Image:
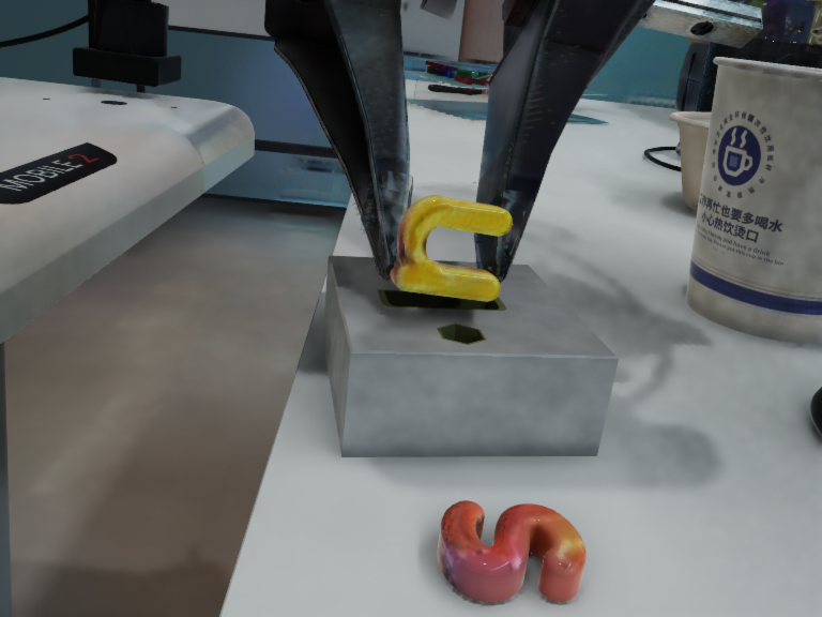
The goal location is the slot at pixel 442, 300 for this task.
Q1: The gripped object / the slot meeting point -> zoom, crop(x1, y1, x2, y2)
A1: crop(290, 140, 510, 360)
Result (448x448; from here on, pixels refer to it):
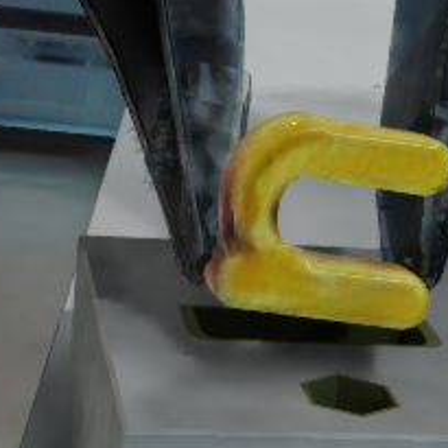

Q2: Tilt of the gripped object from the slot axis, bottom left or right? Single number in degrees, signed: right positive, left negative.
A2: -3

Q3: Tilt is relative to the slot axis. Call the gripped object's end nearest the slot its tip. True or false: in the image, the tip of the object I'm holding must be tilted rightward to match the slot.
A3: True

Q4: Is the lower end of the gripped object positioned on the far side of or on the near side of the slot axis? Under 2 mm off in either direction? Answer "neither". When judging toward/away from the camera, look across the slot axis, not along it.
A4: near side

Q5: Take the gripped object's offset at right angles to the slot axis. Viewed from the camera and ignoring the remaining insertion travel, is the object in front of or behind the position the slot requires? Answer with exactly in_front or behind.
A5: in_front

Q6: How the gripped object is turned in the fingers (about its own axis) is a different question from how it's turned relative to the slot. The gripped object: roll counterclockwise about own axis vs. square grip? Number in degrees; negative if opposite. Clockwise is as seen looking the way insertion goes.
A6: 0

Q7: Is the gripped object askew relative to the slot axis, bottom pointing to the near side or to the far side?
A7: near side

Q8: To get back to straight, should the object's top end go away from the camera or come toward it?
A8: Toward
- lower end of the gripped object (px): [312, 315]
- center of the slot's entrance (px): [310, 325]
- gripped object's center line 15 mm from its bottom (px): [337, 179]
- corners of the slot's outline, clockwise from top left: [191, 306], [408, 314], [431, 345], [204, 337]
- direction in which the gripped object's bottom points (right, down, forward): [-0.17, 0.96, 0.22]
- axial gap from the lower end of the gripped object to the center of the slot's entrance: 6.7 mm
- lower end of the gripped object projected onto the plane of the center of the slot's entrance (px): [305, 371]
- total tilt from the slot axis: 9°
